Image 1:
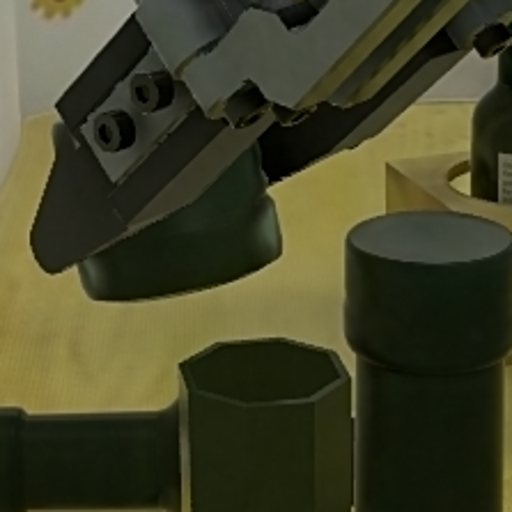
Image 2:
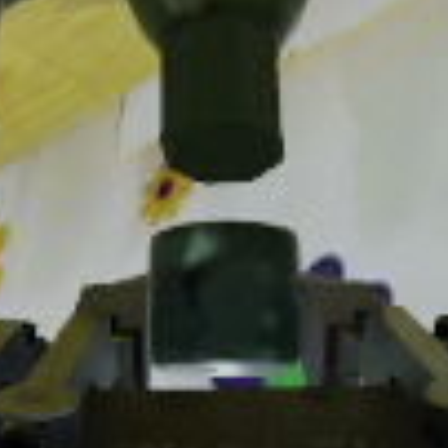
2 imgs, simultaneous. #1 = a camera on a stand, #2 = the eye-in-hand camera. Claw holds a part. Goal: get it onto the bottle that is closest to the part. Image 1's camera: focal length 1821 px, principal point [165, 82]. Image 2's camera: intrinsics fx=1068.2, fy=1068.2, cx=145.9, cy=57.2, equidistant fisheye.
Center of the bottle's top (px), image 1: [263, 370]
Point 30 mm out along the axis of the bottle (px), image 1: [260, 180]

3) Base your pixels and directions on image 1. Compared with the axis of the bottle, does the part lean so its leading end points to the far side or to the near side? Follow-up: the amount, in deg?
Near side, 11°

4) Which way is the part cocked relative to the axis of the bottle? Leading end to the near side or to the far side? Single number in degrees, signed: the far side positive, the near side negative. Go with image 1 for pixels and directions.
-11
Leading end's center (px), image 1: [186, 279]

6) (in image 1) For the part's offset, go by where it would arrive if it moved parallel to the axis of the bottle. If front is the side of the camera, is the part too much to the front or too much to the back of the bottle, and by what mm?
Too much to the back, 10.3 mm.

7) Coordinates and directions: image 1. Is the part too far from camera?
Yes

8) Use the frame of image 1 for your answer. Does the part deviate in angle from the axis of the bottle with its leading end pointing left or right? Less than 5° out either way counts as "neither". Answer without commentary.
Right

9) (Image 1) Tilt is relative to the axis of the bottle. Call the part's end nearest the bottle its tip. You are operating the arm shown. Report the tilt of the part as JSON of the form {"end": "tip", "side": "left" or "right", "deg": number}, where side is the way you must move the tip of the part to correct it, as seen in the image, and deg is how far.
{"end": "tip", "side": "left", "deg": 11}
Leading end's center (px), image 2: [224, 234]
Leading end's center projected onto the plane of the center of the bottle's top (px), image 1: [187, 344]
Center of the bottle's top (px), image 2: [223, 151]
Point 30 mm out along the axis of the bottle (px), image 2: [226, 283]
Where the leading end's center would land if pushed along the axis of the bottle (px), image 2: [223, 191]
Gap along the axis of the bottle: 10.8 mm
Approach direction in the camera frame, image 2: [0.02, -0.78, 0.63]
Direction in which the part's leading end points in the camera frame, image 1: [0.22, 0.97, 0.06]
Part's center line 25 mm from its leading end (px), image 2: [225, 352]

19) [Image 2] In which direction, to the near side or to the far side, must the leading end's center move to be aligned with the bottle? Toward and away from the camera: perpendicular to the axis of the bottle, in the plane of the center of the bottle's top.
Near side

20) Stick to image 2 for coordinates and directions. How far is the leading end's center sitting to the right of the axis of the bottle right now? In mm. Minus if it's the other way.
-0.3

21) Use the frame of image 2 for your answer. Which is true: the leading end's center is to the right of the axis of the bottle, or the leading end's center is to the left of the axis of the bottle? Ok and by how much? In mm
Left, 0.3 mm
